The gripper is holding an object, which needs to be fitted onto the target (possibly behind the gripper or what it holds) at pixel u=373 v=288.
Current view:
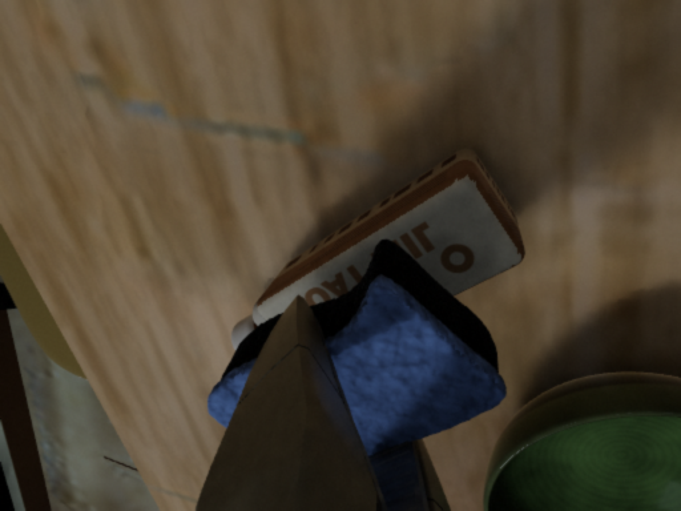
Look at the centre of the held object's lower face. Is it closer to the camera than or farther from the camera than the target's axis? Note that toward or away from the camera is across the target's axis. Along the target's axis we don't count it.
Farther
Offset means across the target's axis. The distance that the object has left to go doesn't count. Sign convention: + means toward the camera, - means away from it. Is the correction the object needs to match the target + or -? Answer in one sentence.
The correction is +.
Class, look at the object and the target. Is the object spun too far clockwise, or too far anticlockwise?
anticlockwise
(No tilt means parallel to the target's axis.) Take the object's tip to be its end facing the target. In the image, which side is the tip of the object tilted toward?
Left
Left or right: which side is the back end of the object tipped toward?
Right
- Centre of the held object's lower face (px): (355, 338)
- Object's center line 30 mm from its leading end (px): (347, 380)
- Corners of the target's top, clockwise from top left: (255, 309), (466, 179), (522, 261), (305, 367)
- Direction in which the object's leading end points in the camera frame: [0.14, -0.44, 0.89]
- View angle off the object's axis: 38°
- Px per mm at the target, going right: 1.8
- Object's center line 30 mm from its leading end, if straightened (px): (339, 379)
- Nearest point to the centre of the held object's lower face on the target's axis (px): (360, 323)
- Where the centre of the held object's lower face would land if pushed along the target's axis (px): (368, 302)
